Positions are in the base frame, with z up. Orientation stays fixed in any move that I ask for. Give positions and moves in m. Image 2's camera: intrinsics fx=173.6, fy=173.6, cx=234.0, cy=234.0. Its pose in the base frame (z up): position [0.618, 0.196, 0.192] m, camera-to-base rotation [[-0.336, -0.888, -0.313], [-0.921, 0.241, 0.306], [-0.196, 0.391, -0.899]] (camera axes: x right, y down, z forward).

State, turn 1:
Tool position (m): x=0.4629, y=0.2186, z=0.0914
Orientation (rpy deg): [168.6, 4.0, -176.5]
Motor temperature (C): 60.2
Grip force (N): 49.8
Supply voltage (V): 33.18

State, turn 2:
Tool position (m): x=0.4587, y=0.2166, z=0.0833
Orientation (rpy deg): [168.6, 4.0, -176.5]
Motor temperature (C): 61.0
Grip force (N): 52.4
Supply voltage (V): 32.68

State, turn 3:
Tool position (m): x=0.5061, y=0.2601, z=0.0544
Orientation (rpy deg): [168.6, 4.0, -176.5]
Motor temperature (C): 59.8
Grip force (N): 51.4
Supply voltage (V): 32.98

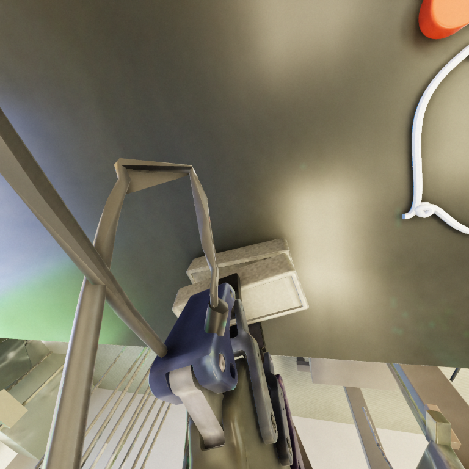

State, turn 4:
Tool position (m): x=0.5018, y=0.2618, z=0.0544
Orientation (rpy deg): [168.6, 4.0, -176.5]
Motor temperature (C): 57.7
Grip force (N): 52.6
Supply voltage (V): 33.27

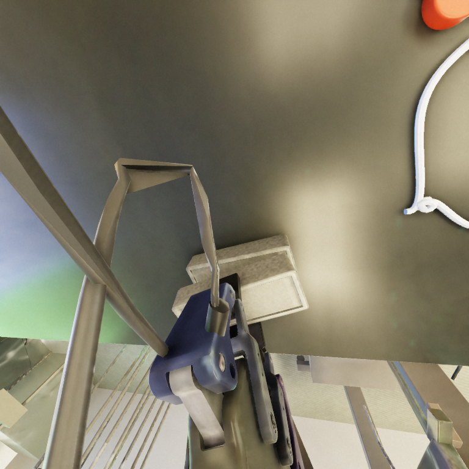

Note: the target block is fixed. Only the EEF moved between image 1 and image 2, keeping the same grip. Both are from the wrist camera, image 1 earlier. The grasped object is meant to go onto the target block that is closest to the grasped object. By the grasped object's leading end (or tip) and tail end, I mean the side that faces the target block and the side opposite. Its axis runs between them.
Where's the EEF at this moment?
x=0.5018, y=0.2618, z=0.0544
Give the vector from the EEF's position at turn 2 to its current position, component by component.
x=0.0431, y=0.0452, z=-0.0289
